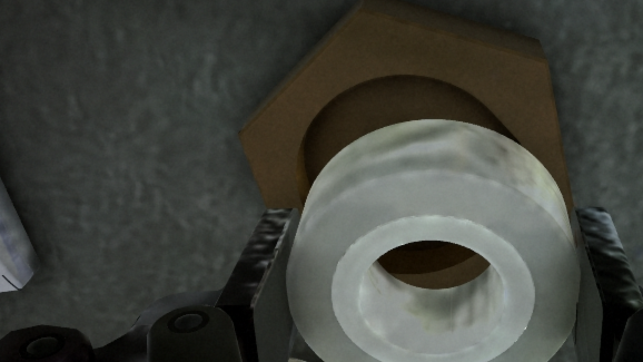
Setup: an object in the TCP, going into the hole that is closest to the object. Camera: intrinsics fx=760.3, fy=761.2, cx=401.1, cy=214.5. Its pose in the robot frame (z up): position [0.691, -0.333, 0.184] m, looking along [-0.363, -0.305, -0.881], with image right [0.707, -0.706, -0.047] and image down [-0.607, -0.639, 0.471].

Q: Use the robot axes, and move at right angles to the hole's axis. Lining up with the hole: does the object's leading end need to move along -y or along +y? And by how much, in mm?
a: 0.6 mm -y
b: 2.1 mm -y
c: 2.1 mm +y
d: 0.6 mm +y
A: c

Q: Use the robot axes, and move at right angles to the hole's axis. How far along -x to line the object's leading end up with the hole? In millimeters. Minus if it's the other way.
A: 7.9

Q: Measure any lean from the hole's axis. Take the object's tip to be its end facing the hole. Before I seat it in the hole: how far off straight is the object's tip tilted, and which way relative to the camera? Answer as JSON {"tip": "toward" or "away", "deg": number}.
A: {"tip": "toward", "deg": 5}

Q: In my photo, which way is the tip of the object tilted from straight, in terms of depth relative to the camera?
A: Toward the camera
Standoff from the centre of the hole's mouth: 34.5 mm

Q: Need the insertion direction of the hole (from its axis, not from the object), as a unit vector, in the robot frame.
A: [0.00, 0.00, -1.00]
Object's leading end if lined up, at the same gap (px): (404, 254)
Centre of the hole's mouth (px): (410, 181)
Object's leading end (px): (439, 237)
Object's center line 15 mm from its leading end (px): (438, 283)

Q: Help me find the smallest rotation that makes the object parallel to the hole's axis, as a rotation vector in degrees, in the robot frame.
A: [-3, 4, 0]
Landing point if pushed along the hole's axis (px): (439, 166)

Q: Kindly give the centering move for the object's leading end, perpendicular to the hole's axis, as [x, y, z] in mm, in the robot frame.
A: [-7.9, 2.1, 0.0]

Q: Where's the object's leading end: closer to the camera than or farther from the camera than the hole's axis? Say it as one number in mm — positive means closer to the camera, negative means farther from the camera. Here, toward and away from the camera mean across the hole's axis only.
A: 4.3

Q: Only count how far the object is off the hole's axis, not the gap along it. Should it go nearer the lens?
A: No
